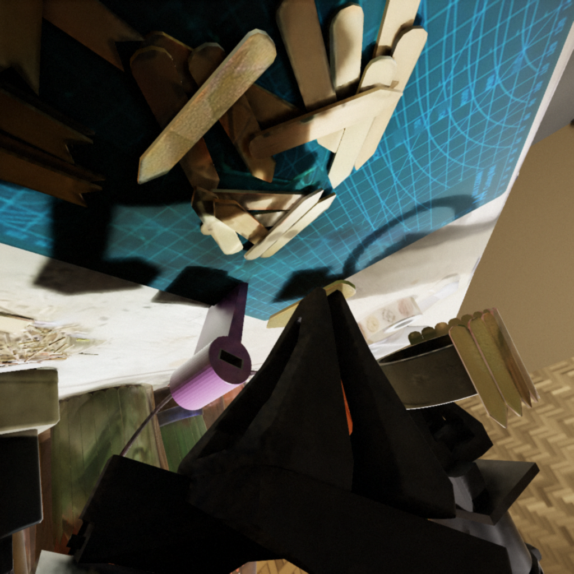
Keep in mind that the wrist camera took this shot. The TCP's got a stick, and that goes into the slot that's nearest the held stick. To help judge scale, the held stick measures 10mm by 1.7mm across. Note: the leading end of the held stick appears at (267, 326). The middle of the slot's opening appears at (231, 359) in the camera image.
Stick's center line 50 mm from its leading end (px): (338, 291)
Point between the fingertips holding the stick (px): (321, 295)
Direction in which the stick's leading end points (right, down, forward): [-0.63, 0.37, 0.68]
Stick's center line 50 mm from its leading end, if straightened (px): (341, 274)
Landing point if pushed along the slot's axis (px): (232, 351)
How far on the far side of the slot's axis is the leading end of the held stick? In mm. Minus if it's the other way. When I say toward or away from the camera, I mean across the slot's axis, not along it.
3.8
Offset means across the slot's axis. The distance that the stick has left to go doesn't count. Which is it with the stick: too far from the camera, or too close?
Too far from the camera, 3.8 mm.
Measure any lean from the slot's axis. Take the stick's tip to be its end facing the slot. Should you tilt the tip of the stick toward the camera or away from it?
toward
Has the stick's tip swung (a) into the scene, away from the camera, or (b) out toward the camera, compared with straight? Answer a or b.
a
